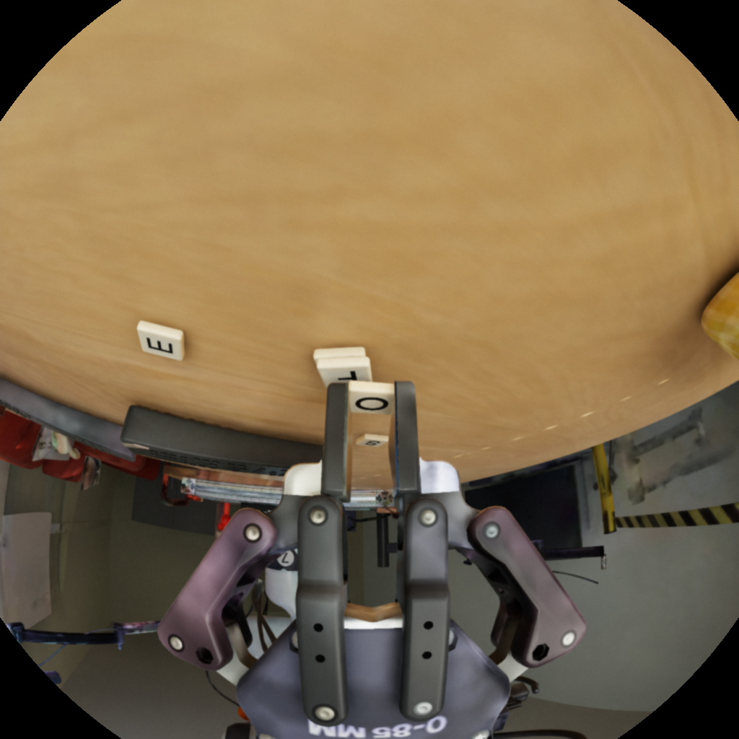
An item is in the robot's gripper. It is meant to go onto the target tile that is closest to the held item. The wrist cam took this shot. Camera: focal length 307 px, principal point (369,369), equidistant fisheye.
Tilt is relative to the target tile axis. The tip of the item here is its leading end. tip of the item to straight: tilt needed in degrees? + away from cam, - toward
-4°
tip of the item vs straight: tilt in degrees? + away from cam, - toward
+4°
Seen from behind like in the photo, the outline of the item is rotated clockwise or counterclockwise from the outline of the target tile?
clockwise
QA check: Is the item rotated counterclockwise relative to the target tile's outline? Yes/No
No
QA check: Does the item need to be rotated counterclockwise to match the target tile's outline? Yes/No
Yes
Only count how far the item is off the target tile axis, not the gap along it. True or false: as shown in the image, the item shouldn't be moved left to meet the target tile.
False
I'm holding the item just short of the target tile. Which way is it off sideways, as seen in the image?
Right.
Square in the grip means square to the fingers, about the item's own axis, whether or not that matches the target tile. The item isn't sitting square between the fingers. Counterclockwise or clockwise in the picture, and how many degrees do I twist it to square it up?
Counterclockwise, 9°
